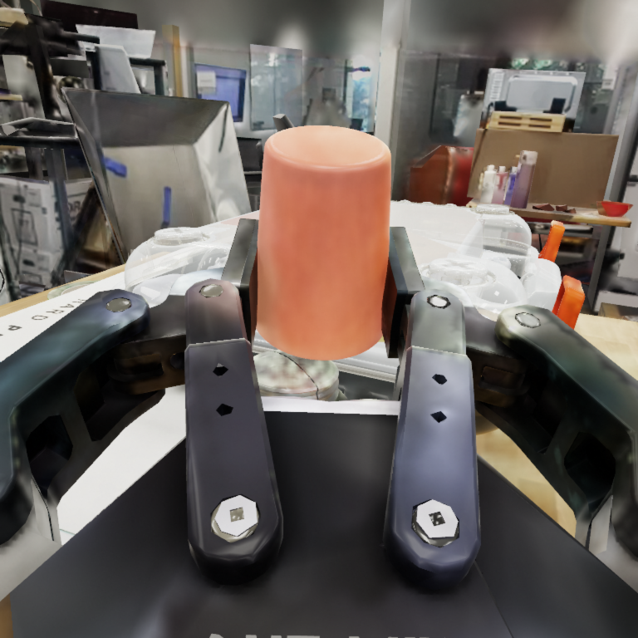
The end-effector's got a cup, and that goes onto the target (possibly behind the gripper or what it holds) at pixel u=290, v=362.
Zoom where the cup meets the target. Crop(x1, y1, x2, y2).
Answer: crop(70, 90, 430, 450)
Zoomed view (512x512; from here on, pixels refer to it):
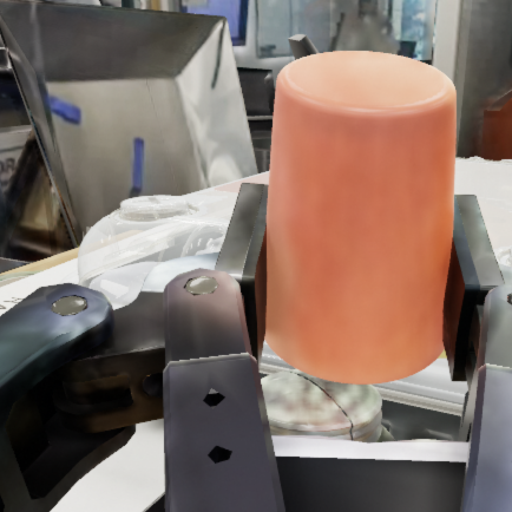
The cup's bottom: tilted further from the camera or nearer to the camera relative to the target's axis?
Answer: further
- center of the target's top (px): [313, 386]
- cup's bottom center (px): [354, 321]
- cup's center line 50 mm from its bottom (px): [365, 89]
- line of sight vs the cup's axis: 52°
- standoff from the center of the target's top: 0.0158 m
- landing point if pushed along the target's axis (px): [351, 387]
